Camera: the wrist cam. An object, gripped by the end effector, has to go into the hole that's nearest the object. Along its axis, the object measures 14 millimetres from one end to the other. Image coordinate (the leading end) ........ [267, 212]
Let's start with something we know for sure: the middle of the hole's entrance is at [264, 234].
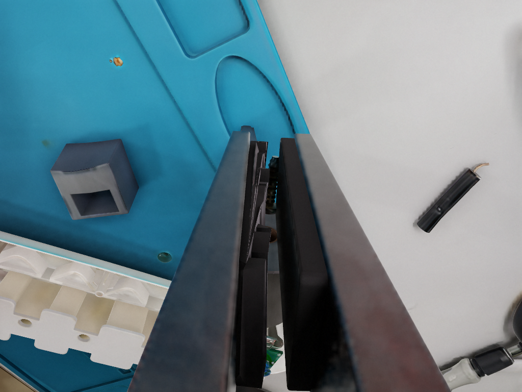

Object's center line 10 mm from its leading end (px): [274, 172]
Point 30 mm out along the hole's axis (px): [286, 124]
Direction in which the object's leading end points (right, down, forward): [-0.14, 0.91, 0.39]
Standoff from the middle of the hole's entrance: 8.8 mm
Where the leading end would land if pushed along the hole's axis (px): [261, 240]
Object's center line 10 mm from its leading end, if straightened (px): [274, 175]

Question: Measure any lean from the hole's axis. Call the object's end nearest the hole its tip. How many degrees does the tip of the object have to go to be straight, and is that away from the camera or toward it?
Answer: 11°, away from the camera

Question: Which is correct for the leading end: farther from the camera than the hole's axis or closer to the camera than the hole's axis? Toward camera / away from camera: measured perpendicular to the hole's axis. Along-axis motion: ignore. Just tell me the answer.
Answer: Closer

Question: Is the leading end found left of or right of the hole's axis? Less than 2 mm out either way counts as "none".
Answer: none
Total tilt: 11°
